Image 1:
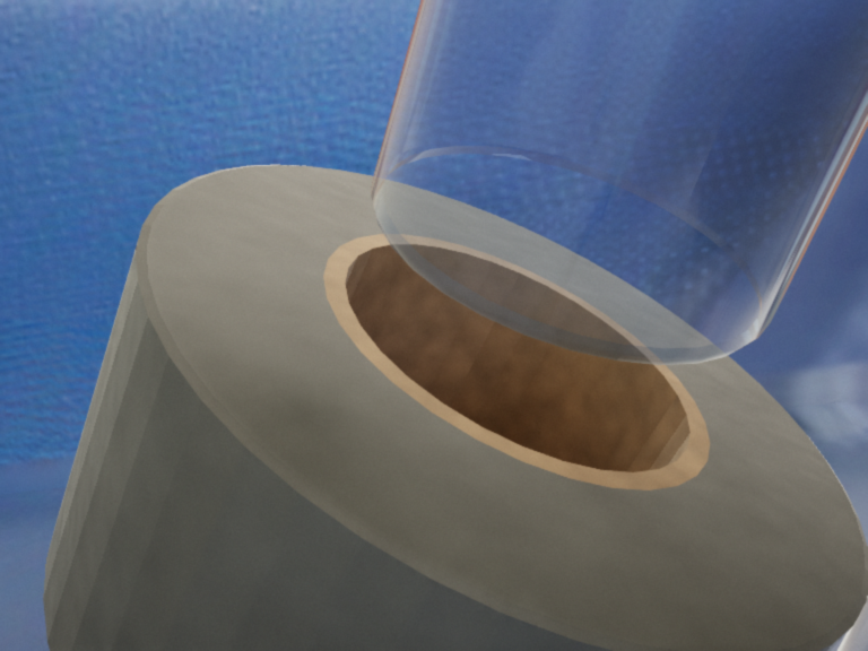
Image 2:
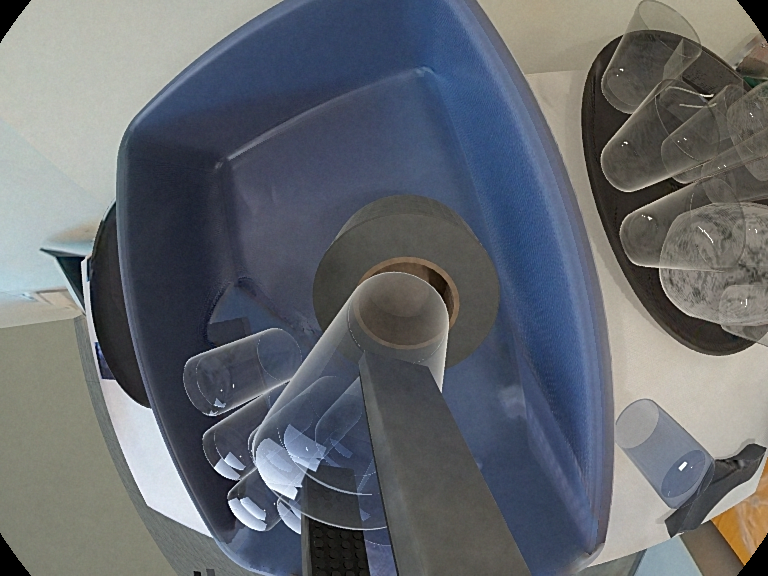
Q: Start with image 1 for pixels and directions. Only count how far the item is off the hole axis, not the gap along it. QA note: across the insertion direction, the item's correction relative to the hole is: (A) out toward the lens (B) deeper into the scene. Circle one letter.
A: B
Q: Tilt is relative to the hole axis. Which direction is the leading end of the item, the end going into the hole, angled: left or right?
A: right
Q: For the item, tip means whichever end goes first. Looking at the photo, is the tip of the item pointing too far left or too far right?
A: It's pointing too far right.
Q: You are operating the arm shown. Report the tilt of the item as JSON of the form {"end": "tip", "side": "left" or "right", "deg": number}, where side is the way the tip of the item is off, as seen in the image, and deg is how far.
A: {"end": "tip", "side": "right", "deg": 7}
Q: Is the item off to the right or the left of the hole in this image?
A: The left
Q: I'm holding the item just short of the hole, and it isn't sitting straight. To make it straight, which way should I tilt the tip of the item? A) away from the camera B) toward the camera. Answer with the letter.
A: B
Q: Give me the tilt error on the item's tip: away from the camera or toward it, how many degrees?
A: Away from the camera, 9°
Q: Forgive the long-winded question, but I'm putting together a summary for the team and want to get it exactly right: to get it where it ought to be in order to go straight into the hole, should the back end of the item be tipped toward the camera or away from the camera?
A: Away
